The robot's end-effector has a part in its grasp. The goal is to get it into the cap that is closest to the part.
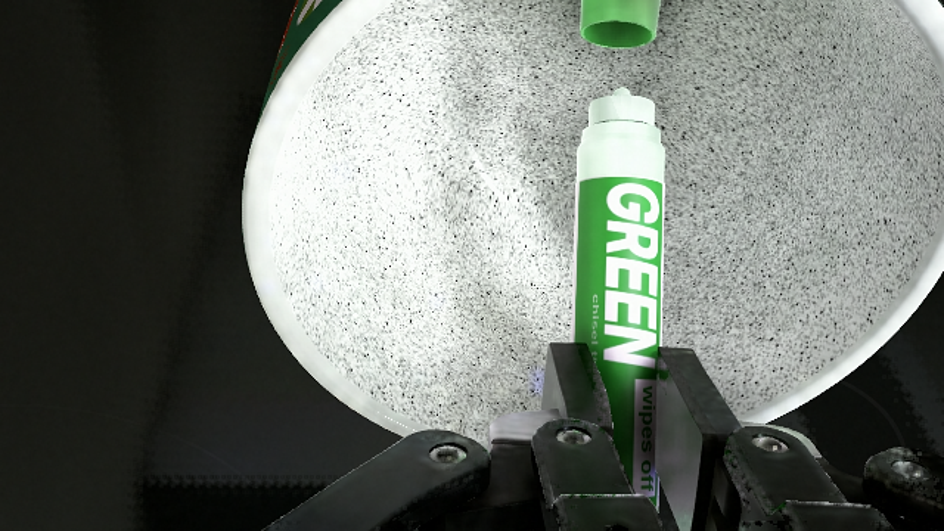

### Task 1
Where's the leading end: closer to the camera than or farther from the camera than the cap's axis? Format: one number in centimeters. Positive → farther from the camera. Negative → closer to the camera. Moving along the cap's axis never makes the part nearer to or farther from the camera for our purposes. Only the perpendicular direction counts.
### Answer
0.0
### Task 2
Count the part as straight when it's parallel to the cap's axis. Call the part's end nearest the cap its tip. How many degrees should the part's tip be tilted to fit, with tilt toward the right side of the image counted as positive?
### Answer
4°
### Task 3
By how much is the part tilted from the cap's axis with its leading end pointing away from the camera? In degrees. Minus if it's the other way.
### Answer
0
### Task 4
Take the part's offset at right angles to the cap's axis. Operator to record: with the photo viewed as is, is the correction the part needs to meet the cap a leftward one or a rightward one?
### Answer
Leftward
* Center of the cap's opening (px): x=617, y=34
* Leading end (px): x=621, y=87
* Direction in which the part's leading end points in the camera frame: [0.05, -0.99, 0.12]
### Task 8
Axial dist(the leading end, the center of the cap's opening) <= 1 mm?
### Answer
No
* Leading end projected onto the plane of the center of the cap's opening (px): x=626, y=34
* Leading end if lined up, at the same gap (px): x=612, y=87
